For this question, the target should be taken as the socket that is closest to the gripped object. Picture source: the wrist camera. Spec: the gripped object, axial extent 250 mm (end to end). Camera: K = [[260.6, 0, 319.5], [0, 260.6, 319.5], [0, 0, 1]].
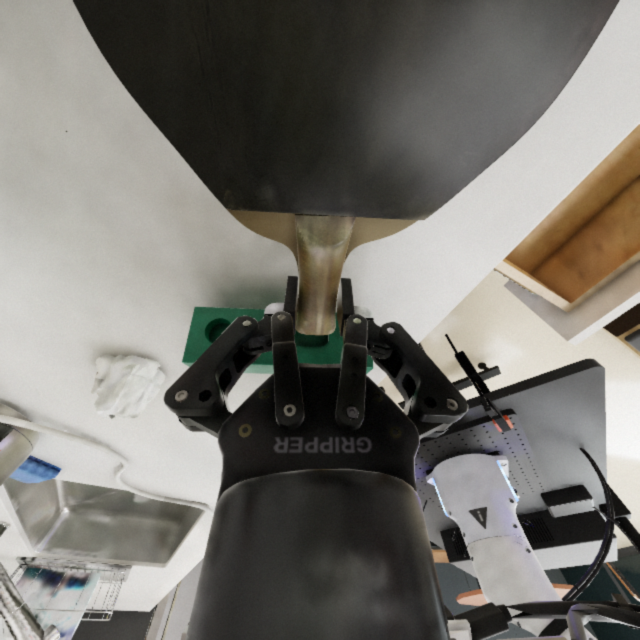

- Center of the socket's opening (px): (309, 334)
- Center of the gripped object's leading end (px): (314, 324)
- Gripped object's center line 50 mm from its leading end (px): (319, 281)
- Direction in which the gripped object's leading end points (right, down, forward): [-0.08, 0.58, 0.81]
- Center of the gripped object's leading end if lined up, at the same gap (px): (310, 325)
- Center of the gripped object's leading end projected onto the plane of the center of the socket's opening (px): (313, 333)
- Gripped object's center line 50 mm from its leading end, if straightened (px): (317, 294)

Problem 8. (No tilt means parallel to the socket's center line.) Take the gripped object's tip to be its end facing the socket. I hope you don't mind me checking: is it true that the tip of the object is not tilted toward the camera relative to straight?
No
